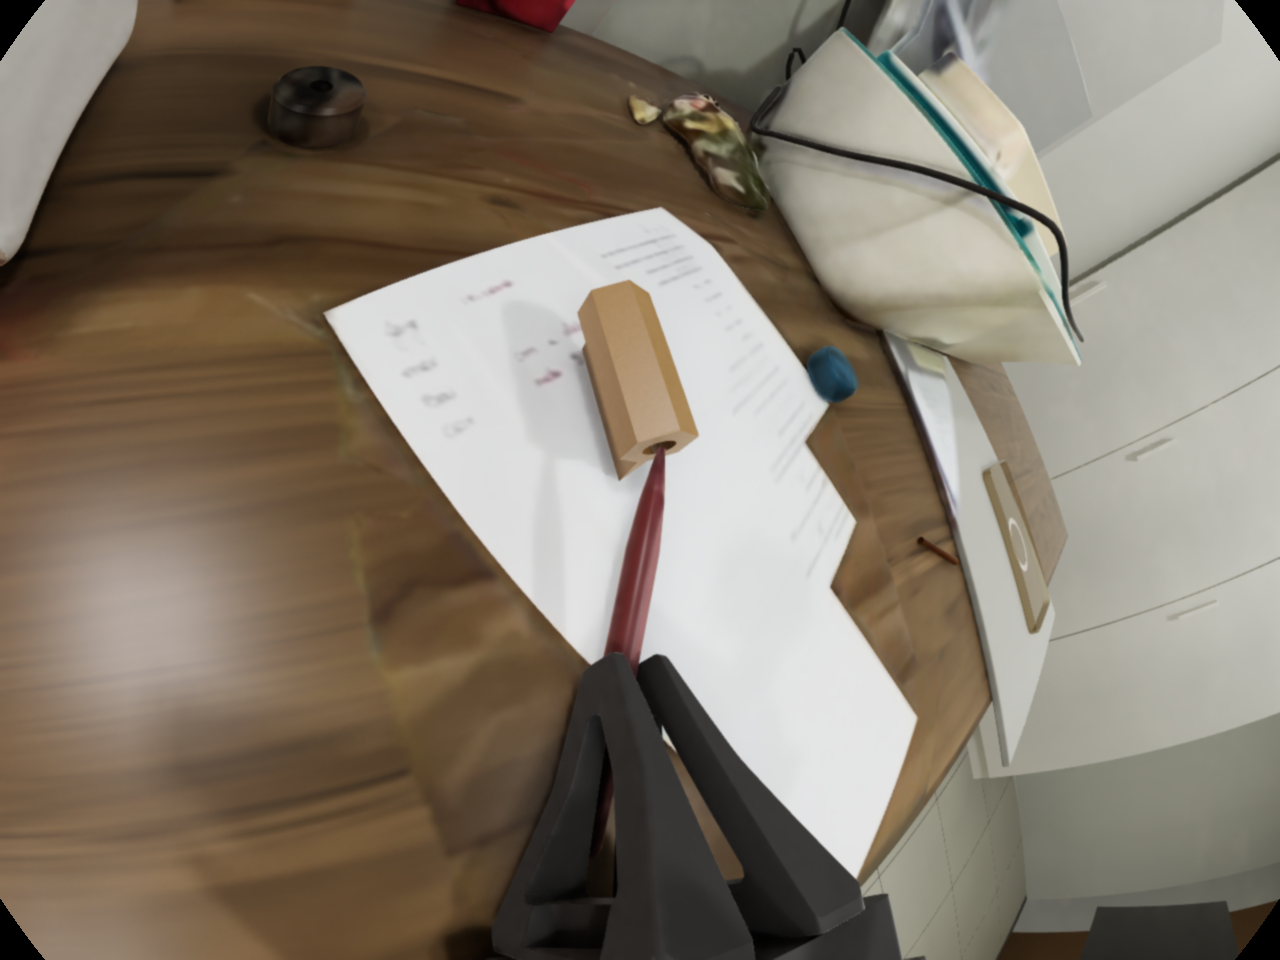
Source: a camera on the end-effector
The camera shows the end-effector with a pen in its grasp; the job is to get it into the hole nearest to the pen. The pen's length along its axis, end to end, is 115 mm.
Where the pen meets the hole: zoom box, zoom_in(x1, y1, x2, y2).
zoom_in(600, 390, 770, 560)
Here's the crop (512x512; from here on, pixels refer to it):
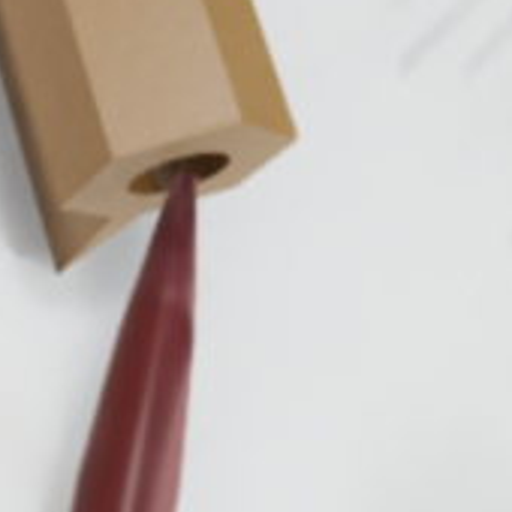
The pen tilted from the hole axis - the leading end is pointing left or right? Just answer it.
Right
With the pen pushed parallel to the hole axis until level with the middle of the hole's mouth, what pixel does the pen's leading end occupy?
(182, 153)
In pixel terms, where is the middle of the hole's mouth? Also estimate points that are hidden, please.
(178, 174)
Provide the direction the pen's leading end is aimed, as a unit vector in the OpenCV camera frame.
[0.19, -0.94, 0.27]
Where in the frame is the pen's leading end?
(187, 169)
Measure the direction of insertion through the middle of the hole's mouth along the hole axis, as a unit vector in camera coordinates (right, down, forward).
[-0.28, -0.93, 0.24]
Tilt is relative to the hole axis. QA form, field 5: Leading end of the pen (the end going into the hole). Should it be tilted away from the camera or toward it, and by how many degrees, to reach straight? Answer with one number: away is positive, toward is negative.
-6°
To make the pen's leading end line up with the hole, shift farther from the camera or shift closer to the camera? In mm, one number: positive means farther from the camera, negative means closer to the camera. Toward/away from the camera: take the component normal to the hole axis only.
6
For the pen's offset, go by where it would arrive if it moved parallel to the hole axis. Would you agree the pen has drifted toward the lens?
Yes
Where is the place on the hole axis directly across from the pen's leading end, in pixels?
(183, 188)
